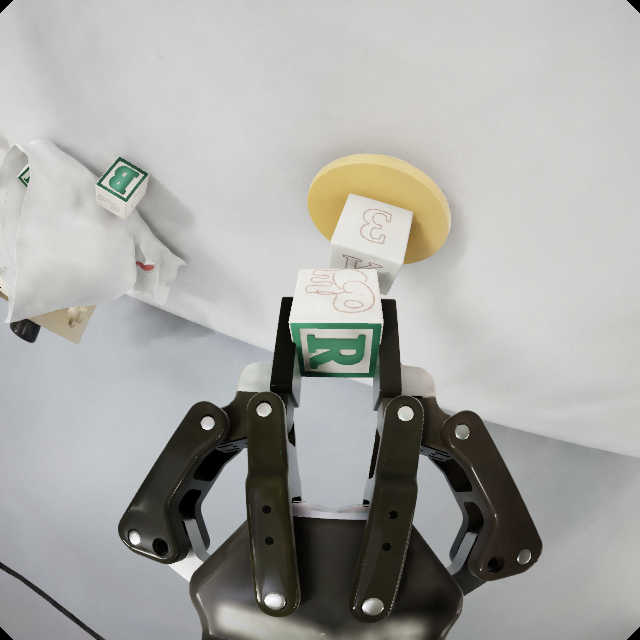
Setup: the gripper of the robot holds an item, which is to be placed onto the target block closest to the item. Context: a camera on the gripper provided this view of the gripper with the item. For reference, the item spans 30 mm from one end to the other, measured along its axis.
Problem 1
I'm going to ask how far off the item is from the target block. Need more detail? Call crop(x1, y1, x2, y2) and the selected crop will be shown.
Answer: crop(240, 220, 410, 390)
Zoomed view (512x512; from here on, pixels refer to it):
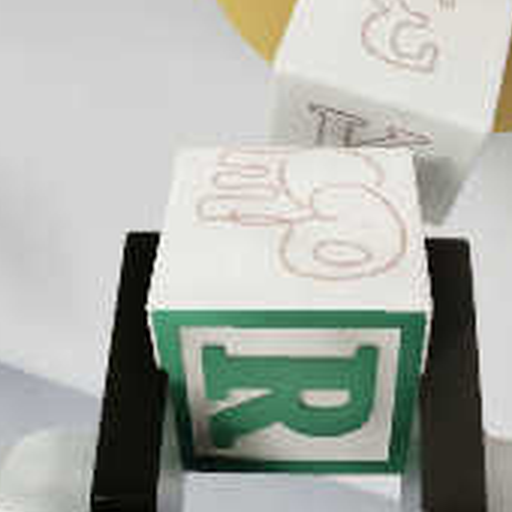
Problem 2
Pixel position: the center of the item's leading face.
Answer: [296, 233]
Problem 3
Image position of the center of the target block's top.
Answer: [364, 155]
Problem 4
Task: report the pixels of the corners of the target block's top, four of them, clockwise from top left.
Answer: [270, 65], [492, 133], [442, 232], [259, 175]
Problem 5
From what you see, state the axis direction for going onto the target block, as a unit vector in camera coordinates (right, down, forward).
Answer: [0.31, -0.88, 0.35]
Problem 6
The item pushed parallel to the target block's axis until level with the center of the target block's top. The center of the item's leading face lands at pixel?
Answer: [325, 146]
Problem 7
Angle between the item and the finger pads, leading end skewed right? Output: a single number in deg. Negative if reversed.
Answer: 0
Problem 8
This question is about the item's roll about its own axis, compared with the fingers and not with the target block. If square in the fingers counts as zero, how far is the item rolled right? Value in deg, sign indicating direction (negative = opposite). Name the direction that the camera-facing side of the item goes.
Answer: -1
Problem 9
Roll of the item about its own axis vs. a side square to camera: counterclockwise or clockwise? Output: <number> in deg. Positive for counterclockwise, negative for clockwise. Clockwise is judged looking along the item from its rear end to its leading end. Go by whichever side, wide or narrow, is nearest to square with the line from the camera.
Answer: 2
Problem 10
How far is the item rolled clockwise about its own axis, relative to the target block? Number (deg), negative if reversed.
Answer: -10
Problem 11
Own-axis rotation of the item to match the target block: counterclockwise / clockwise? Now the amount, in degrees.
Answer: 10 degrees clockwise
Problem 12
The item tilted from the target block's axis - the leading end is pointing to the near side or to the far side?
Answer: far side
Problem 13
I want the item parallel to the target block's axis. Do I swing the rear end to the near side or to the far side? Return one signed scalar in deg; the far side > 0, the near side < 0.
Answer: 26
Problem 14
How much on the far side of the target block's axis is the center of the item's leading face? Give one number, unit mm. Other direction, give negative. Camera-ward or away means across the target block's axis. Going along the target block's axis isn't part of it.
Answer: 1.0
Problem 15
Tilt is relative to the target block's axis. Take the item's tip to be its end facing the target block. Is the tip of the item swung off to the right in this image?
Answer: No.
